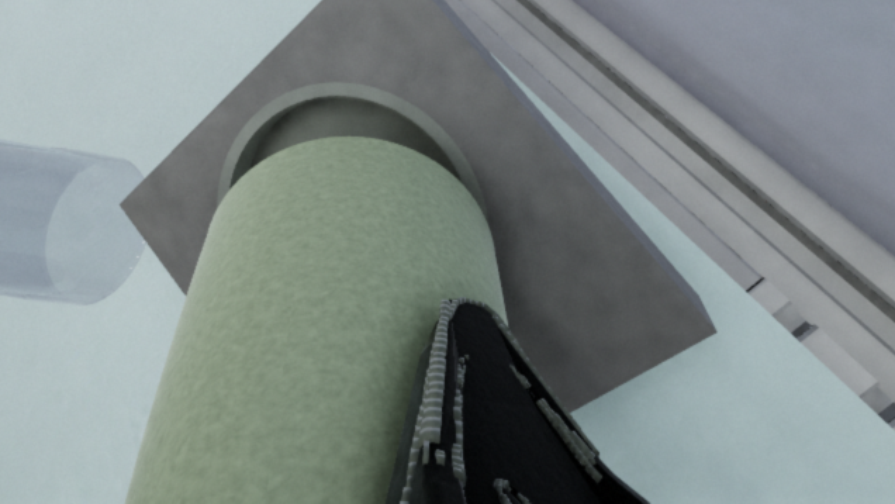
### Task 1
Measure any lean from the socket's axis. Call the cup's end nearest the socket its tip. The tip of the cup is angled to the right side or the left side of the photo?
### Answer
It is angled to the left side.

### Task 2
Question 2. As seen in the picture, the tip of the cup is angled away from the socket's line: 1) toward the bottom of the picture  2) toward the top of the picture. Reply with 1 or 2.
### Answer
2

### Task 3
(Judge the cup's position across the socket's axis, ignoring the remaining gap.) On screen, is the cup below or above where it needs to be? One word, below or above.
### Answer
below

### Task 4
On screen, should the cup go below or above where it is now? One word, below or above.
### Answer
above

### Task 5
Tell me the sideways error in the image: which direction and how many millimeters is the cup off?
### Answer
Right, 9 mm

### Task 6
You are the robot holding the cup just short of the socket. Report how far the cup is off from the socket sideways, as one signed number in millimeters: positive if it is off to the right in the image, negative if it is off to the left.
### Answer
+9 mm

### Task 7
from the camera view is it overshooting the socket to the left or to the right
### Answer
to the right
